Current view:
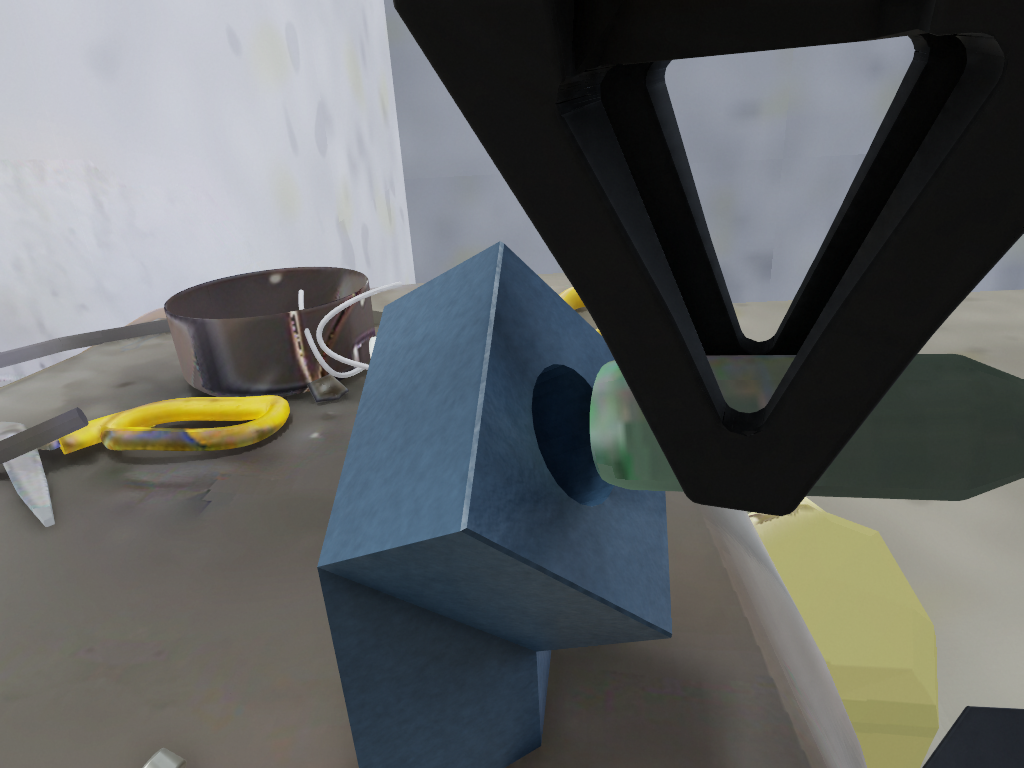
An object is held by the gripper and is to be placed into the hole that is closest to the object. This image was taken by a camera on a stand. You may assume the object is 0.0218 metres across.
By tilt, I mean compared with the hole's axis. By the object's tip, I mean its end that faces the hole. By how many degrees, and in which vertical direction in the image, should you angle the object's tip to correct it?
18° down

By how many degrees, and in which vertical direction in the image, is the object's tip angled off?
18° up

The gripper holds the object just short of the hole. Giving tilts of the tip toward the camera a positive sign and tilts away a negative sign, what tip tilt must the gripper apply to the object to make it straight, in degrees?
-10°

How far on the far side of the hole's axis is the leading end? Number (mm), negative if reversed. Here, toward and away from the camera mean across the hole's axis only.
+0.2
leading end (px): [607, 422]
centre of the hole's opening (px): [577, 433]
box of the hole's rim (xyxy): [531, 364, 616, 506]
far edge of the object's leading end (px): [623, 413]
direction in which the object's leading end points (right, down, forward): [-0.91, 0.01, 0.42]
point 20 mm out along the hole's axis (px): [682, 399]
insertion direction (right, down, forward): [-0.77, 0.31, 0.56]
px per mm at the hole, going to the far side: 2.9
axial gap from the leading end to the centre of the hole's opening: 6.1 mm
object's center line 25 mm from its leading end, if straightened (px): [751, 375]
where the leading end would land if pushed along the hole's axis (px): [577, 431]
